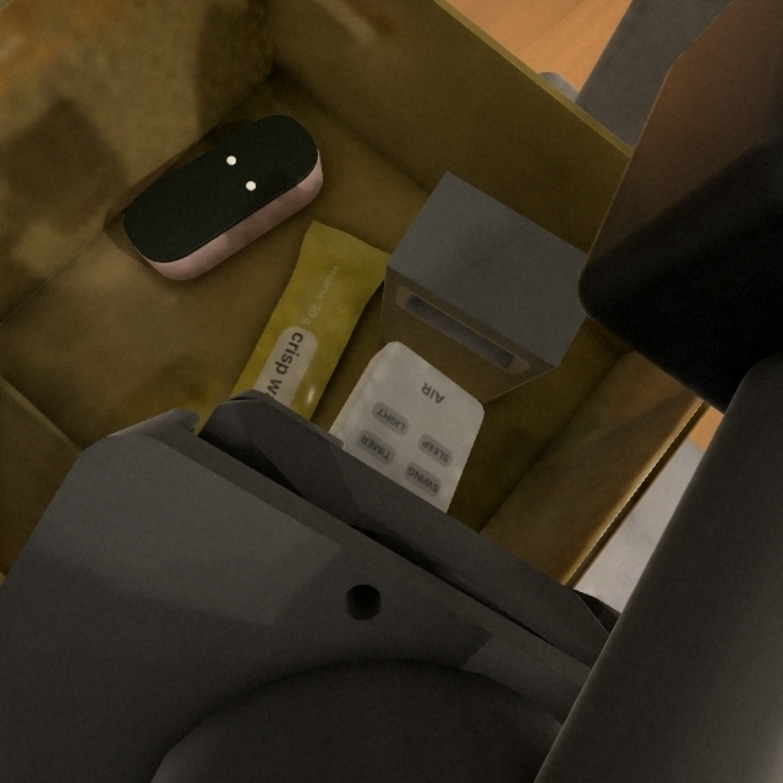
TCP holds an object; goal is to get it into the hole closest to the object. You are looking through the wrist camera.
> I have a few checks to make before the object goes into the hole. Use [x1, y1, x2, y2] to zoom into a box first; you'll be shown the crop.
[260, 230, 540, 510]
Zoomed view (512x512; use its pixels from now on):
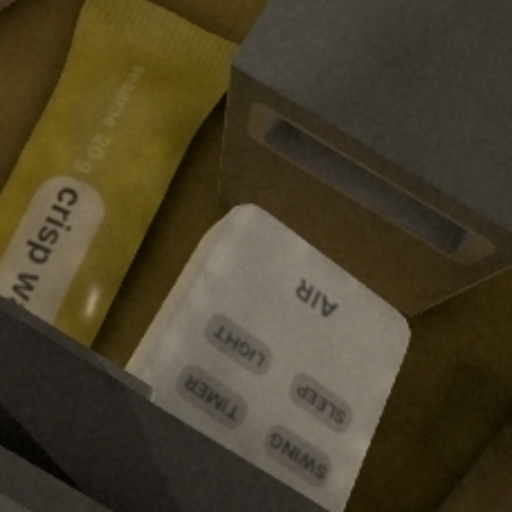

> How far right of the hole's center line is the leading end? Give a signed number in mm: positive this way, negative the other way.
0.2

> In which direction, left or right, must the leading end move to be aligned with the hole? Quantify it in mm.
left, 0.2 mm

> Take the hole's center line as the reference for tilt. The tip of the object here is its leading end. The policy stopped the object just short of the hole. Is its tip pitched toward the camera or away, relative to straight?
Its tip is pitched away from the camera.

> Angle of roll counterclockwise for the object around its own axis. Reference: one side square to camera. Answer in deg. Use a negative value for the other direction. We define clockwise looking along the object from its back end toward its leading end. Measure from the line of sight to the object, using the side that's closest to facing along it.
-19.3

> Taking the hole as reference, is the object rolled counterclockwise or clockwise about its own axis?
clockwise

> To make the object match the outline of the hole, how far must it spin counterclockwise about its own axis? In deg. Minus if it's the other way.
15.6

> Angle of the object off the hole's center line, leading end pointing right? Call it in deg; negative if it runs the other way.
-4.4

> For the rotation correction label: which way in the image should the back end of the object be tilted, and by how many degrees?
Left, 4.4°

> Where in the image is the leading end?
x=314, y=271

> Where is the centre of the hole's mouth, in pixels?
x=365, y=187

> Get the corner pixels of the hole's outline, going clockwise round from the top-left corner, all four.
x=270, y=111, x=479, y=237, x=450, y=256, x=263, y=142

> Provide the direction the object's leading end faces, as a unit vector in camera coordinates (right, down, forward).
[0.41, -0.76, 0.51]

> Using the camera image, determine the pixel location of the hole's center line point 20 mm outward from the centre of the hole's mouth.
x=318, y=264

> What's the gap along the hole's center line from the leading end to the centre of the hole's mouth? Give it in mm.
21.7 mm

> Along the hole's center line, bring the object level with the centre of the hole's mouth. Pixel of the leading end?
x=366, y=187

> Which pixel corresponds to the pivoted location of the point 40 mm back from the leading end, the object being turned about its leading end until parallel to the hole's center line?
x=215, y=433
